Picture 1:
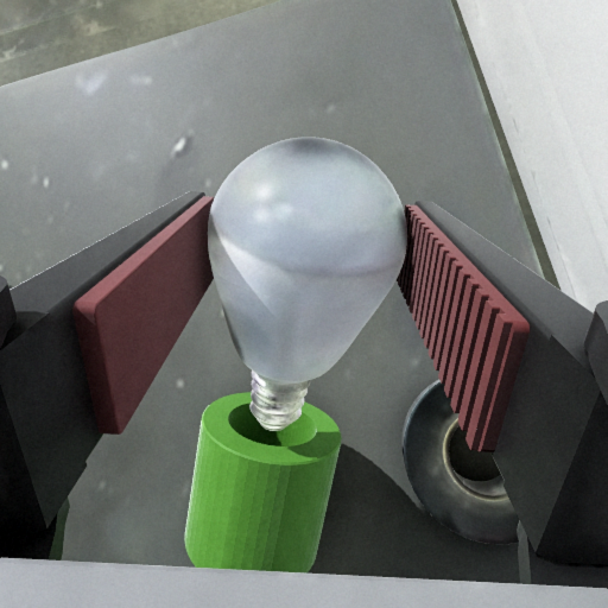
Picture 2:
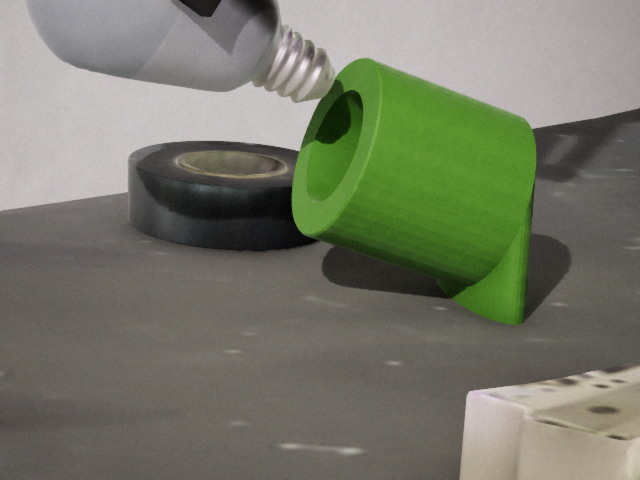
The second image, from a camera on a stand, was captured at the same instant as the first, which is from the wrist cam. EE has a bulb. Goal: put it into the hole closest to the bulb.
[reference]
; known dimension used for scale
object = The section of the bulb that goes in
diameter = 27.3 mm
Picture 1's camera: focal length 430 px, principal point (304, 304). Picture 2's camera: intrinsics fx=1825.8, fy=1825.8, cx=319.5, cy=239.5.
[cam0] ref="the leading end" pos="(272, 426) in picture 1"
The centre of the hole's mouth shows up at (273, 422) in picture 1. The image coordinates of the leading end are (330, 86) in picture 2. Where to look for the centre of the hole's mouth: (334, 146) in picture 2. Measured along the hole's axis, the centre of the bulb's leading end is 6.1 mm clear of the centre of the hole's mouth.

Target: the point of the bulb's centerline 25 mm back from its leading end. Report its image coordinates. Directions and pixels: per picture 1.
(284, 357)

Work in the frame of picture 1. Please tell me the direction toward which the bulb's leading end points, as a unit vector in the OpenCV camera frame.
[-0.17, 0.93, 0.33]

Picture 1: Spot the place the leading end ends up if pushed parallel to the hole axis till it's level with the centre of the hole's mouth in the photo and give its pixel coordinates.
(269, 443)

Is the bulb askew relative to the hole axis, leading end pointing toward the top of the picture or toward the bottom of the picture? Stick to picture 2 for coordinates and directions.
down

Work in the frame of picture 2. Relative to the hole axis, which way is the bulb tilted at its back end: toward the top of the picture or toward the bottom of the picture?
up

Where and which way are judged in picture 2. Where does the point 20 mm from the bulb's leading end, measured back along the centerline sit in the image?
(266, 52)

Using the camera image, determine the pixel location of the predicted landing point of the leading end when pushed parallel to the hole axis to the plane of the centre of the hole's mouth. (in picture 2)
(350, 94)

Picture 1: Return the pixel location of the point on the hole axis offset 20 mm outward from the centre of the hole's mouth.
(282, 370)

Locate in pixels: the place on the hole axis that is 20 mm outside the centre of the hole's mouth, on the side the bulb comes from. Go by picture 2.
(266, 121)
